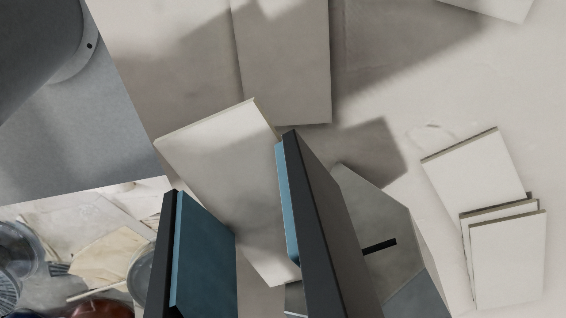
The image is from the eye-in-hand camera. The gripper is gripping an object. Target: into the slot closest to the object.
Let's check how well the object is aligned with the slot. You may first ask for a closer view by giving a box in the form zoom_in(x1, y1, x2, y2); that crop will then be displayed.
zoom_in(160, 18, 460, 318)
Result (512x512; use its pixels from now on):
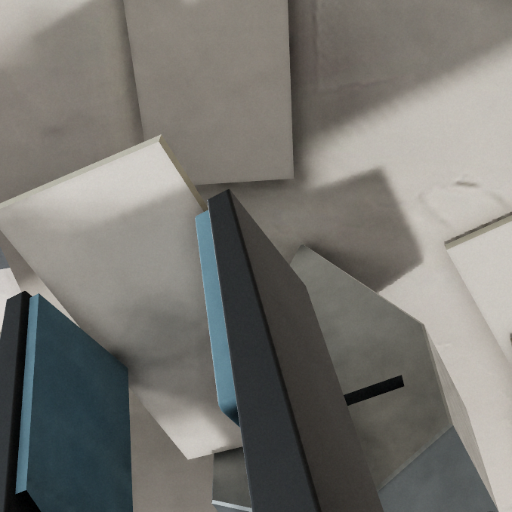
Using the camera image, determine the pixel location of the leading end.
(261, 437)
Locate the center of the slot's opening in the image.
(319, 409)
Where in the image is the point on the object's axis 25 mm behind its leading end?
(204, 359)
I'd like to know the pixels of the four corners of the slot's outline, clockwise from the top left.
(241, 430), (401, 374), (404, 386), (241, 442)
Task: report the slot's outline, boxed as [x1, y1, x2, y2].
[241, 374, 404, 442]
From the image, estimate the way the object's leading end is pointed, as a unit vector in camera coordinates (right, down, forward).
[0.48, 0.73, 0.48]
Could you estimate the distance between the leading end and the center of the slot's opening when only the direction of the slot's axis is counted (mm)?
0.8
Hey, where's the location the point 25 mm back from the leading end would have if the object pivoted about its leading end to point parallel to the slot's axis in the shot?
(205, 358)
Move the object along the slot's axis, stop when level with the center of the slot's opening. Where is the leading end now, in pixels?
(263, 440)
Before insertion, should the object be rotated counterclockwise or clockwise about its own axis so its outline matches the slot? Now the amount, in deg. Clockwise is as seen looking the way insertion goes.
7 degrees counterclockwise
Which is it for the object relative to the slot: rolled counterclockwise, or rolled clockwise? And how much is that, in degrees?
7 degrees clockwise
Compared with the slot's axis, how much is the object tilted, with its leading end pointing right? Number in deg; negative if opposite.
1
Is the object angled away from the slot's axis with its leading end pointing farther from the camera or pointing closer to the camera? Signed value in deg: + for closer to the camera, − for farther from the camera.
0
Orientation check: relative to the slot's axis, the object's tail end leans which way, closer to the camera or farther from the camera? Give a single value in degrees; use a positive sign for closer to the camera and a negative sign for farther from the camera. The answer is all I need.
0
